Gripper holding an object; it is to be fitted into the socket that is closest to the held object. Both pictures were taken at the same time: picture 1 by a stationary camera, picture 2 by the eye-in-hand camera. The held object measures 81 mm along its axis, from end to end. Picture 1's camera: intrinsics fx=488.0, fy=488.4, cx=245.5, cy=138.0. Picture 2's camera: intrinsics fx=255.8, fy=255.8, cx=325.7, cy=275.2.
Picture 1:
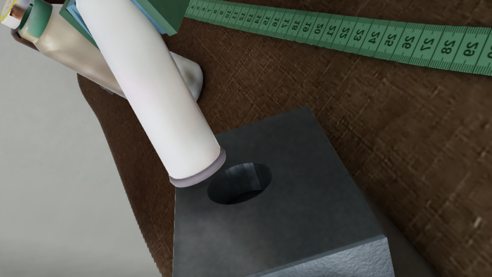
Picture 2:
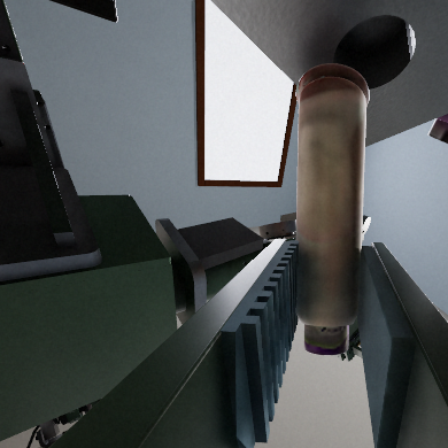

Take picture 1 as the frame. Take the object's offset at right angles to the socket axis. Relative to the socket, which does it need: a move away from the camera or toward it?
toward
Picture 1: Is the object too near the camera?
No
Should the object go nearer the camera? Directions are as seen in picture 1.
Yes
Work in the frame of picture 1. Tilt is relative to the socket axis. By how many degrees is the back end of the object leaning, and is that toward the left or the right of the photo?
7°, toward the left.
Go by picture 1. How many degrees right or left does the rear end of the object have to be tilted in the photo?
7° right.
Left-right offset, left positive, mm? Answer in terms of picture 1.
12 mm
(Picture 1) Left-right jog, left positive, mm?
-12 mm
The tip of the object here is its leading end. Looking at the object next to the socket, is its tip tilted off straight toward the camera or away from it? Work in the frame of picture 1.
Its tip is tilted off toward the camera.
